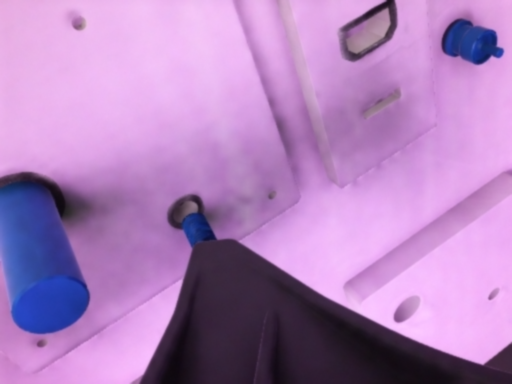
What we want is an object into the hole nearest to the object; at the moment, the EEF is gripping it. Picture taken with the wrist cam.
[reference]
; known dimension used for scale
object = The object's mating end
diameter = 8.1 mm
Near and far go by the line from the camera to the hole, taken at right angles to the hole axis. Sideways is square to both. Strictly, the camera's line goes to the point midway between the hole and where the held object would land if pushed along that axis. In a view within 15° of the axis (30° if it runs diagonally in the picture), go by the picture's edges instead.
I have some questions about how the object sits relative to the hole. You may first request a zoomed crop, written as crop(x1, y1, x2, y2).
crop(150, 170, 250, 270)
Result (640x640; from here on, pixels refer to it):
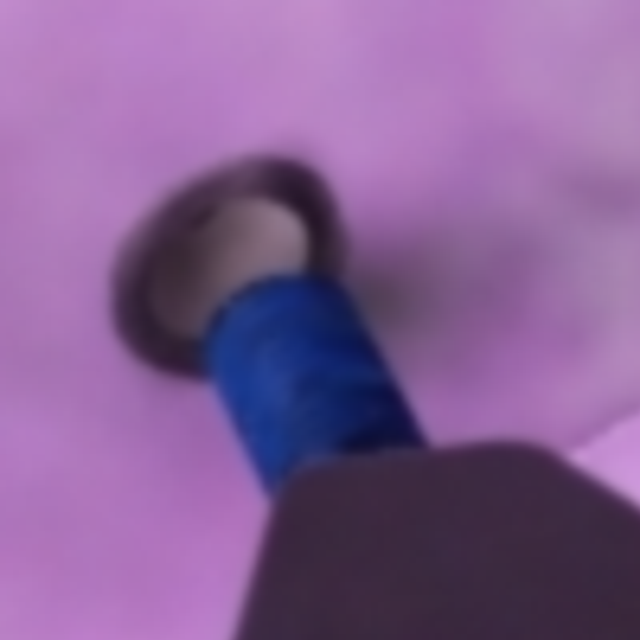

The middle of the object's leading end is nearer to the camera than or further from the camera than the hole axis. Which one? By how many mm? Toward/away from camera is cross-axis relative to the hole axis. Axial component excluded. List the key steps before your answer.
Leading end at (278, 332), hole at (231, 274)
Gap along the axis ≈ 3.3 mm
Pushed straight in, it lands at (254, 298)
Its miss has a component of 32.8 px further from the camera
Scale that way ≈ 15.0 px/mm
Offset = 32.8 / 15.0 = 2.2 mm
Answer: Further, 2.2 mm

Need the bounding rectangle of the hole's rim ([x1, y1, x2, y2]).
[149, 199, 311, 347]

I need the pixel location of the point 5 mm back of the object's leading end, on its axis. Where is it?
(308, 390)

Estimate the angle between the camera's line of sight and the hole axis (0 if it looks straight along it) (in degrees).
40°

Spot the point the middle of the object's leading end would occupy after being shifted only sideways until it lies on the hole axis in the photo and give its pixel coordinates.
(256, 307)

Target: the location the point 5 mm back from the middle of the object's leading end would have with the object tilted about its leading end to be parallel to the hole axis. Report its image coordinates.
(318, 385)
